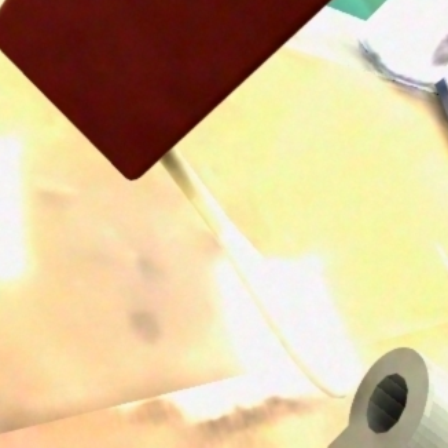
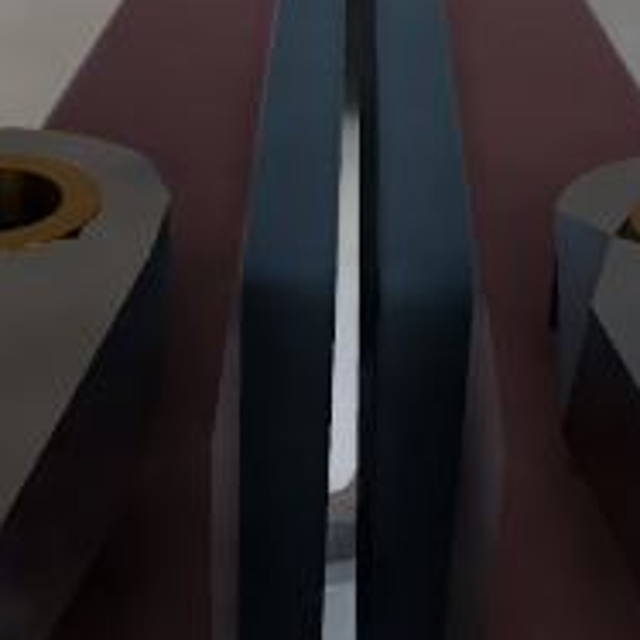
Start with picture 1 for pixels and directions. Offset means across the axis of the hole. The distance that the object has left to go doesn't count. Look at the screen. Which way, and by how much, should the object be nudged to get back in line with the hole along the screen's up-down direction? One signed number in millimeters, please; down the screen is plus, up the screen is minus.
-1.9 mm
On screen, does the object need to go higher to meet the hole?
Yes
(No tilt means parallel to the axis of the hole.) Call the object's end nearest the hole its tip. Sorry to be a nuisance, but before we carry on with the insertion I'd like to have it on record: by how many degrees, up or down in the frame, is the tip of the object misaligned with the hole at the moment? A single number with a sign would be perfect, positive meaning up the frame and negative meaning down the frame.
-15°
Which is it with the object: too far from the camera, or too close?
Too far from the camera, 2.1 mm.
